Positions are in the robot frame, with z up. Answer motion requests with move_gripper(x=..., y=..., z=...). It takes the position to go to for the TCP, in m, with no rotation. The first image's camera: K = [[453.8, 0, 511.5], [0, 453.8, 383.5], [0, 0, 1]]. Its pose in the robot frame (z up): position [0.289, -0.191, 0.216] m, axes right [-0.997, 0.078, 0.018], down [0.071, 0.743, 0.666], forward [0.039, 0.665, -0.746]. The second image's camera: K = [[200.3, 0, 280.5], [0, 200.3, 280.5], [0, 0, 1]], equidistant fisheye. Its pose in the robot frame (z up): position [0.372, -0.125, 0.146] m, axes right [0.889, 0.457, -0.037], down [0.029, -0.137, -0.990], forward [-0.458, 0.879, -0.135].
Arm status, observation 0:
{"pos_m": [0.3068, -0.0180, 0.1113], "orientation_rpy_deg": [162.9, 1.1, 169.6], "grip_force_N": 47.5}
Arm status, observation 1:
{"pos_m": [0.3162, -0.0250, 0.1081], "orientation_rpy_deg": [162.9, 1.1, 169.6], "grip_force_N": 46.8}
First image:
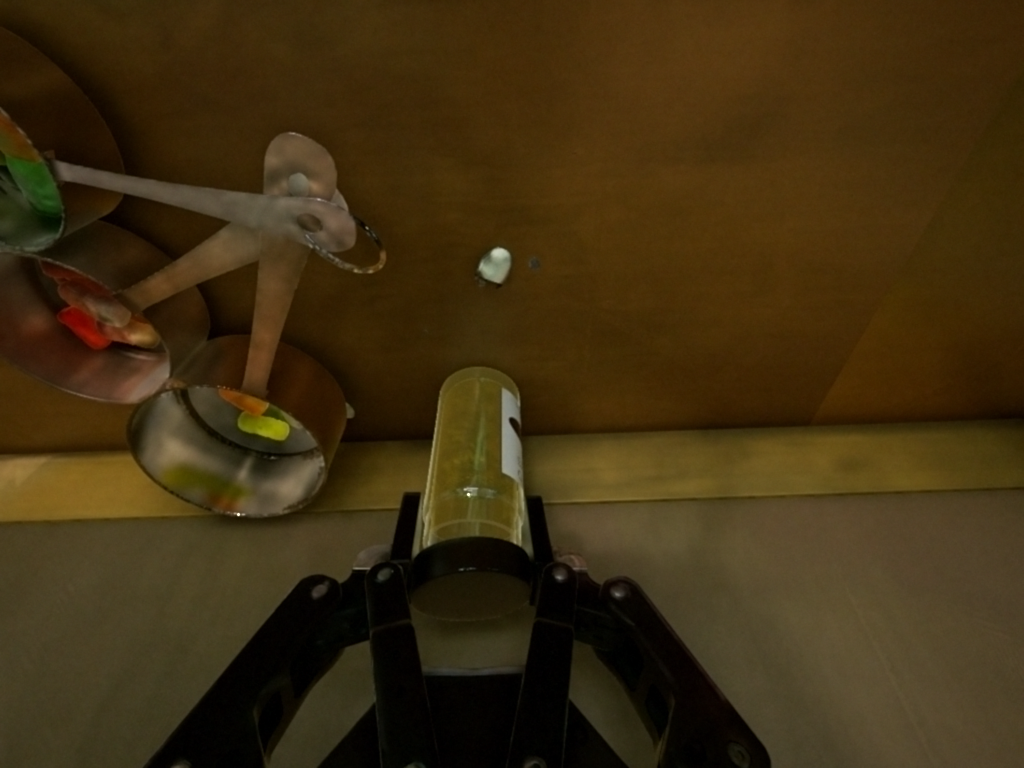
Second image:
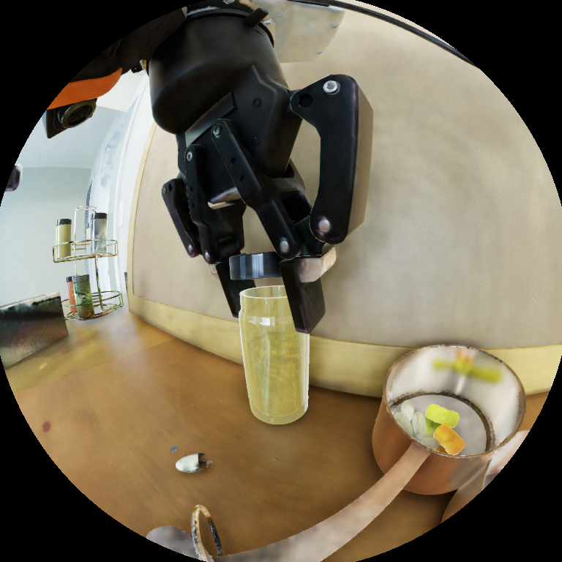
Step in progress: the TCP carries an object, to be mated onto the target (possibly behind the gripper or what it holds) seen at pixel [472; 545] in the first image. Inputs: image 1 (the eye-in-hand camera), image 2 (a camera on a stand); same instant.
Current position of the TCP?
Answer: [0.3162, -0.0250, 0.1081]
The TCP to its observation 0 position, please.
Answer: move_gripper(x=0.3068, y=-0.0180, z=0.1113)
